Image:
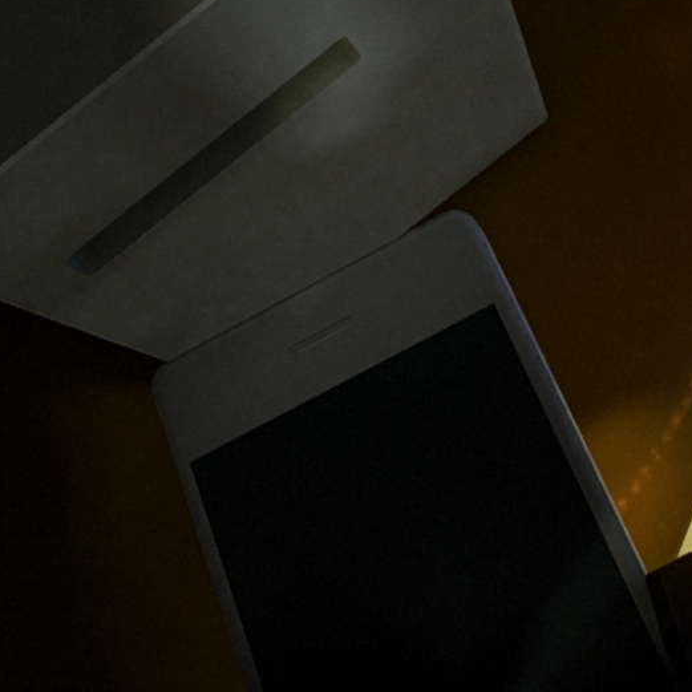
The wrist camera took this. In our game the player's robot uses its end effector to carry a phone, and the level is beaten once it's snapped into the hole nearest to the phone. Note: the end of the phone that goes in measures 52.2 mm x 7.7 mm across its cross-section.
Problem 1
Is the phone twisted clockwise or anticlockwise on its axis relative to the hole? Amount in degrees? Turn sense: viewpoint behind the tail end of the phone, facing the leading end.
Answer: 0°
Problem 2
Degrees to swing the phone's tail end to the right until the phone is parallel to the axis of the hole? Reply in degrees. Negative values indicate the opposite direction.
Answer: +13
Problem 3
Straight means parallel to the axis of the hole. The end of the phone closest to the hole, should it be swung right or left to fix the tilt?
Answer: It should be swung left.
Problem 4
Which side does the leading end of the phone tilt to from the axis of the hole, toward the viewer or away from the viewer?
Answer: Away
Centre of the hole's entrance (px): (214, 159)
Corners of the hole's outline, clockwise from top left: (60, 263), (346, 33), (362, 58), (90, 276)
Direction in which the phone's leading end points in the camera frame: [-0.37, -0.83, 0.42]
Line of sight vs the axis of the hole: 62°
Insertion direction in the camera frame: [-0.59, -0.76, 0.28]
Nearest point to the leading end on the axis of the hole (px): (312, 292)
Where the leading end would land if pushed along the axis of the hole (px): (213, 160)
